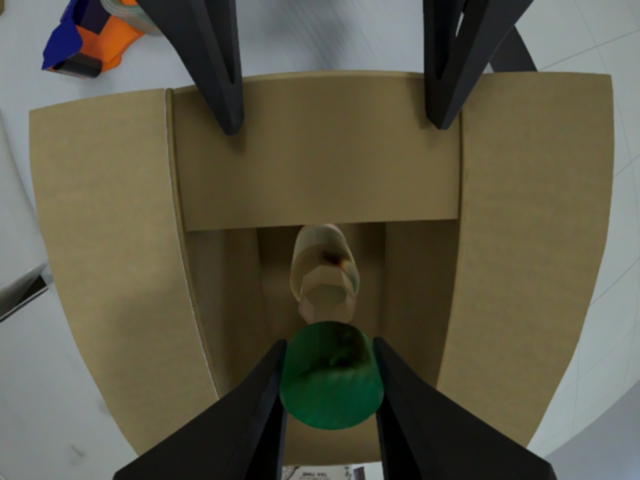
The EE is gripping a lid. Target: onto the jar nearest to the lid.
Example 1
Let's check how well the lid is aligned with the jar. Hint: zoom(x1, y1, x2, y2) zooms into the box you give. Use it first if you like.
zoom(210, 240, 430, 460)
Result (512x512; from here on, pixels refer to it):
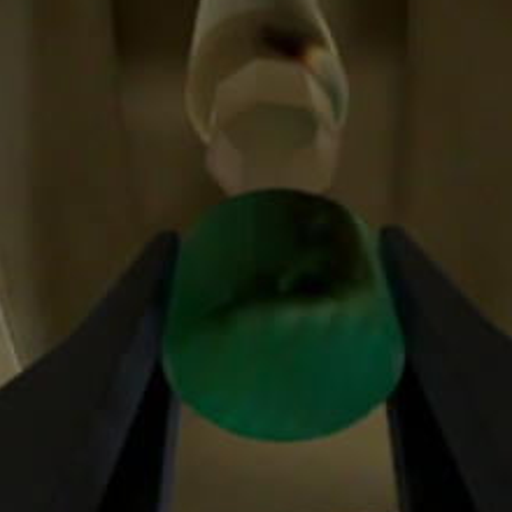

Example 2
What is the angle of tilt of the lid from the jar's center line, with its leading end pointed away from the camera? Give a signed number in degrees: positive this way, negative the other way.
+3

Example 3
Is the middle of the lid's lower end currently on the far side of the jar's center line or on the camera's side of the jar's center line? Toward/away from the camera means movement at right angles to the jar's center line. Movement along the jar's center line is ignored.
far side

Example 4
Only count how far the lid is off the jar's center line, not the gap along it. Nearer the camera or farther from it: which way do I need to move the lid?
Nearer the camera.
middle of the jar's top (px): [273, 155]
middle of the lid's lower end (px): [278, 274]
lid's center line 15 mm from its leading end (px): [280, 335]
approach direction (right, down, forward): [-0.01, -0.28, 0.96]
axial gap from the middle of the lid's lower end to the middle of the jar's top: 33 mm
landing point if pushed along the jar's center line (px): [272, 170]
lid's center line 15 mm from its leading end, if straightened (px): [282, 340]
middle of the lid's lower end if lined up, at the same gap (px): [280, 258]
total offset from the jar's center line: 3 mm
